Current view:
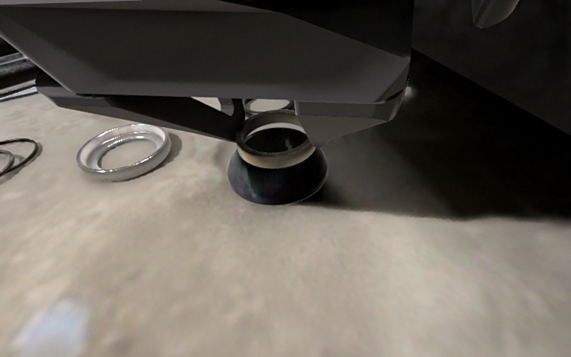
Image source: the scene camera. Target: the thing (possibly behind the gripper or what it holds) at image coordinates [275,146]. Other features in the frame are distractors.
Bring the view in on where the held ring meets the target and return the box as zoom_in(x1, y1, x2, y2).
zoom_in(180, 60, 350, 230)
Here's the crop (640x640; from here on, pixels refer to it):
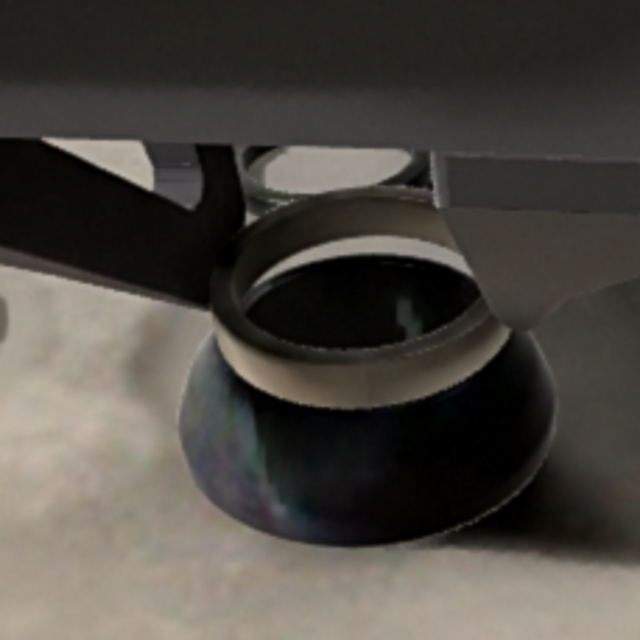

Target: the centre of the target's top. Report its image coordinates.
(359, 325)

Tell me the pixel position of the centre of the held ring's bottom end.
(366, 309)

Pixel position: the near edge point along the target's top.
(367, 417)

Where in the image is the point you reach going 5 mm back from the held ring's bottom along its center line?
(361, 273)

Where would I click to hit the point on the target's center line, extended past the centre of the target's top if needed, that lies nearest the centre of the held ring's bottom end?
(356, 292)

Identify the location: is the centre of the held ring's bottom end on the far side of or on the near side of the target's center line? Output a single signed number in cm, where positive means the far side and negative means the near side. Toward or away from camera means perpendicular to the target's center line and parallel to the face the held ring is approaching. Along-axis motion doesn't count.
-0.4

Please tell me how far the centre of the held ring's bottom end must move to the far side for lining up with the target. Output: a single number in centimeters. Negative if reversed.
0.4

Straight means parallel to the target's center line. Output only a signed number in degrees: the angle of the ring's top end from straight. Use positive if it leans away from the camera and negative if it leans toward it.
-4
